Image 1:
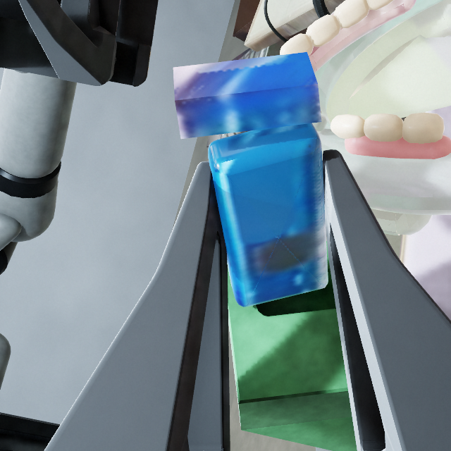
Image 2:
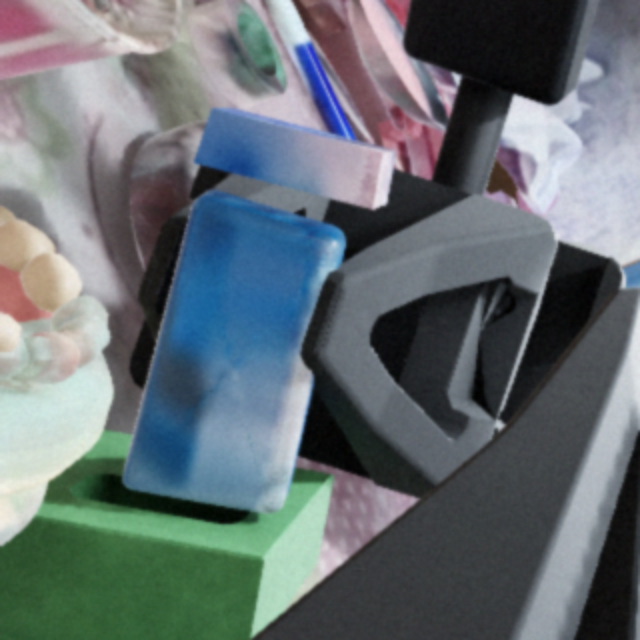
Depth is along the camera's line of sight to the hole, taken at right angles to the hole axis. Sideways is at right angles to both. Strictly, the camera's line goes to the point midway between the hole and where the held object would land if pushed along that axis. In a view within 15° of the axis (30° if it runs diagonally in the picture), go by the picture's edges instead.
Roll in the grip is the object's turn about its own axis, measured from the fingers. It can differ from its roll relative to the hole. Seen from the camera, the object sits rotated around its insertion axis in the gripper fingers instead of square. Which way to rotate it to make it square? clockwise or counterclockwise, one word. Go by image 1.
clockwise
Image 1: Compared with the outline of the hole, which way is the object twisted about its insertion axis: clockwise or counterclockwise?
It's twisted counterclockwise.
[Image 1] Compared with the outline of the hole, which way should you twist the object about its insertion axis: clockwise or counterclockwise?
Twist it clockwise.
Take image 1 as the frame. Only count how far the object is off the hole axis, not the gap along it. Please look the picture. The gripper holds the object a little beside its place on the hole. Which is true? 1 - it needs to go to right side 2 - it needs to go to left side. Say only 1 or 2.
1
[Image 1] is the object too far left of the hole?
yes
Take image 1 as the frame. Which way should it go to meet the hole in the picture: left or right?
Right
